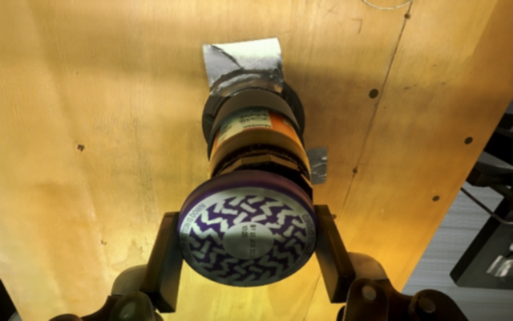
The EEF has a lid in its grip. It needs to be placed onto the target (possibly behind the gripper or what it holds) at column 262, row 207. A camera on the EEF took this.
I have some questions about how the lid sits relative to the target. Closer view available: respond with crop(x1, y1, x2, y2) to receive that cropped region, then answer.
crop(180, 91, 410, 321)
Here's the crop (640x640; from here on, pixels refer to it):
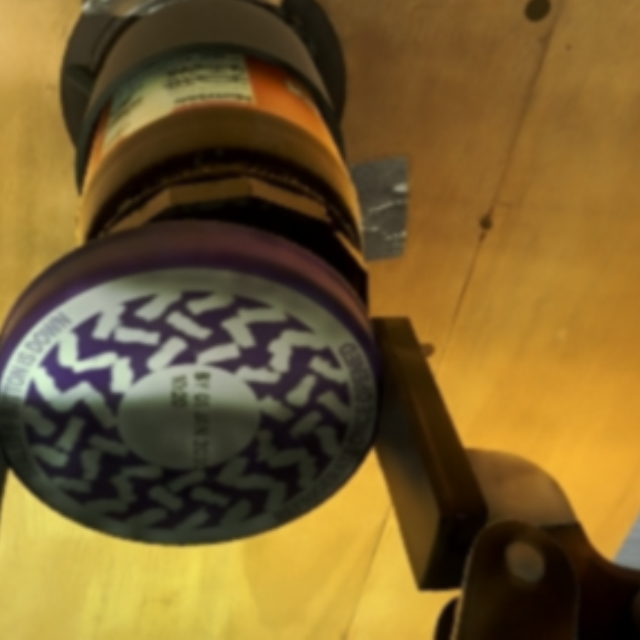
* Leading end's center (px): [188, 381]
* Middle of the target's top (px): [227, 323]
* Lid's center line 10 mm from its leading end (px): [189, 424]
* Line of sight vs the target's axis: 38°
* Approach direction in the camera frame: [-0.05, -0.46, 0.88]
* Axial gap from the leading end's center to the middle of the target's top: 21 mm
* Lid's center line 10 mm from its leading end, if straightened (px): [189, 424]
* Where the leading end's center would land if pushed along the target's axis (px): [186, 307]

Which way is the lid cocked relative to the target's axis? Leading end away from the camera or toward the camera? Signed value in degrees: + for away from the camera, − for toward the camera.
-1

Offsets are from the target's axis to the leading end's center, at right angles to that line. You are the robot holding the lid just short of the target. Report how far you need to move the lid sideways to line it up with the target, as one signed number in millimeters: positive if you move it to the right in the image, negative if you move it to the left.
+8 mm

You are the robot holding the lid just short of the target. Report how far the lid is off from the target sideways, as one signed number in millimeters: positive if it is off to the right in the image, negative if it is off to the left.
-8 mm

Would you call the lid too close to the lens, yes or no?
Yes

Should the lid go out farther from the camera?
Yes

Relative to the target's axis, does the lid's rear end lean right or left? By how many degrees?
0°
